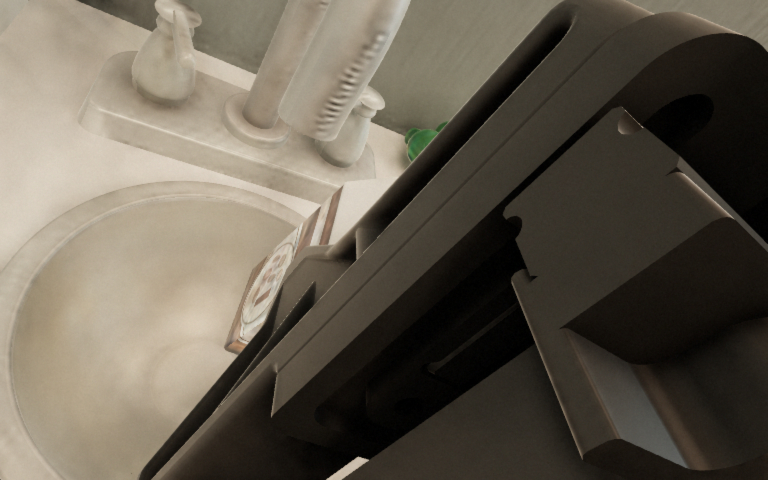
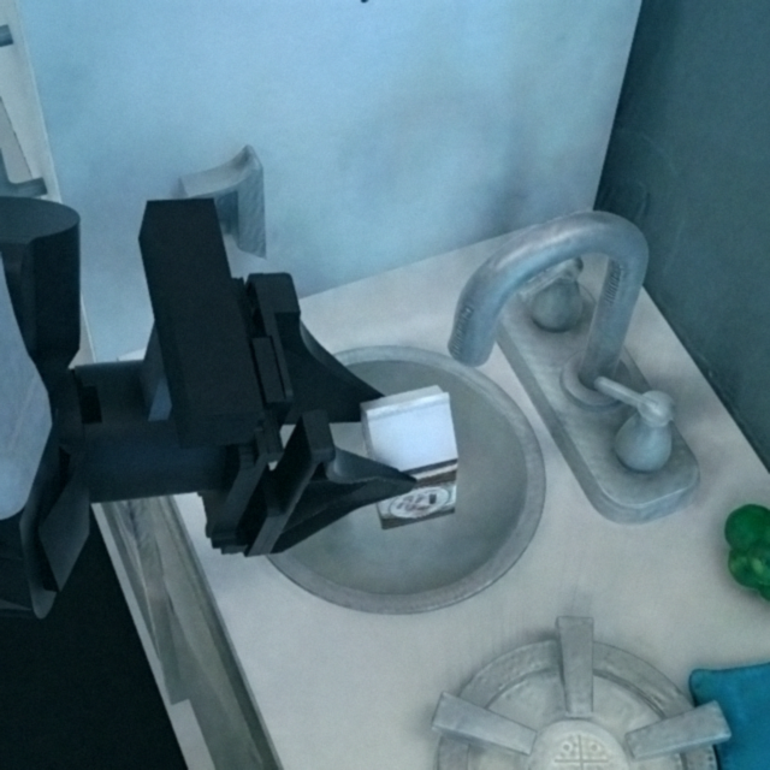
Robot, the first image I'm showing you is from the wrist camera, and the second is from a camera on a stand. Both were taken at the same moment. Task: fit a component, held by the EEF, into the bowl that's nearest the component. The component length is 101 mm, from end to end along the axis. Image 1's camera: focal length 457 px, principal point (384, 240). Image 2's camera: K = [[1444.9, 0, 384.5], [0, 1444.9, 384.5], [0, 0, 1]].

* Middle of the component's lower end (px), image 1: (280, 323)
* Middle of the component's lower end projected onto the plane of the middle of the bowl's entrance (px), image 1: (271, 334)
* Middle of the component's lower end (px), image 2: (409, 487)

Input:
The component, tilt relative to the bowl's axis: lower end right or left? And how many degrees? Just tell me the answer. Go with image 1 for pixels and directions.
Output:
Left, 7°

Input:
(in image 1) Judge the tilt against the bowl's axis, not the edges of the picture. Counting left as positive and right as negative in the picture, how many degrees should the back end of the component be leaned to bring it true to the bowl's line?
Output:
7°
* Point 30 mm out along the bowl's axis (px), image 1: (249, 296)

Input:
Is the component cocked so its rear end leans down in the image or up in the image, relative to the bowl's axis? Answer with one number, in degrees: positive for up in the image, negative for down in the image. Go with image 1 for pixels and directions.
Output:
-6

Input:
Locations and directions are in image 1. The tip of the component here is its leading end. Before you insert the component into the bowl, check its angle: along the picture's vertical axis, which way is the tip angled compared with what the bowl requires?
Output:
Up
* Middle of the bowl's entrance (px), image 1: (227, 329)
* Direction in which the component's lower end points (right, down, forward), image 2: [0.03, 0.43, 0.90]
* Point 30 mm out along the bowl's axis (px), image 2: (394, 439)
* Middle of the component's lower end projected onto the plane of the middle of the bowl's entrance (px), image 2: (408, 498)
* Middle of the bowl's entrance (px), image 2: (391, 470)
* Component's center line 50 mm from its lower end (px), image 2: (408, 448)
